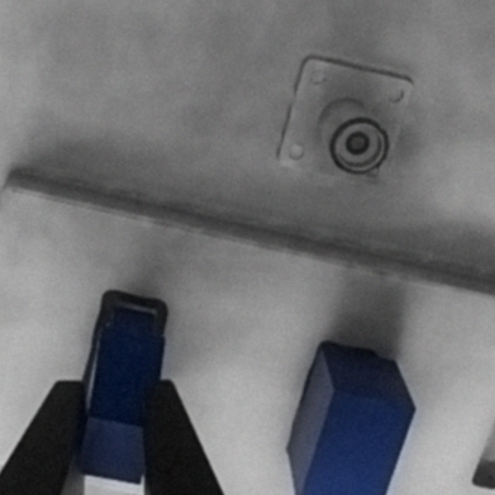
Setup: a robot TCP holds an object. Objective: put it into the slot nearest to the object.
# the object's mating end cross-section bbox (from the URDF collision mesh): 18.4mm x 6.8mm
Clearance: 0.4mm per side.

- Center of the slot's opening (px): (122, 357)
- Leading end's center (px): (123, 358)
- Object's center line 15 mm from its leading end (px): (119, 407)
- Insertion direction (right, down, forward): [0.05, -0.34, 0.94]
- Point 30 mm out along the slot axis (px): (109, 451)
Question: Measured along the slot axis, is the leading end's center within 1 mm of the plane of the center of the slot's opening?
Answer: Yes
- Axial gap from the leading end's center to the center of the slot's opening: 0.8 mm
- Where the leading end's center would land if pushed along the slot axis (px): (124, 356)
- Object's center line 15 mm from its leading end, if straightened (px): (118, 401)
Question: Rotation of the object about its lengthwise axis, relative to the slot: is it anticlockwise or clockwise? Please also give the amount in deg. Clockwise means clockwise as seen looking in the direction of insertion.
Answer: 2° anticlockwise
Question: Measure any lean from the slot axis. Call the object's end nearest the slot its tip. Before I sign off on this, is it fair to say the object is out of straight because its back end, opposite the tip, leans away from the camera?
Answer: Yes
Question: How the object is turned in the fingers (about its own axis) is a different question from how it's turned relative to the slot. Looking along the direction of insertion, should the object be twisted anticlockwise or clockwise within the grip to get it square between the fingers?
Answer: anticlockwise
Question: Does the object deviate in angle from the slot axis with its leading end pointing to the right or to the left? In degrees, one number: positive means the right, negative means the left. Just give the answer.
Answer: -1
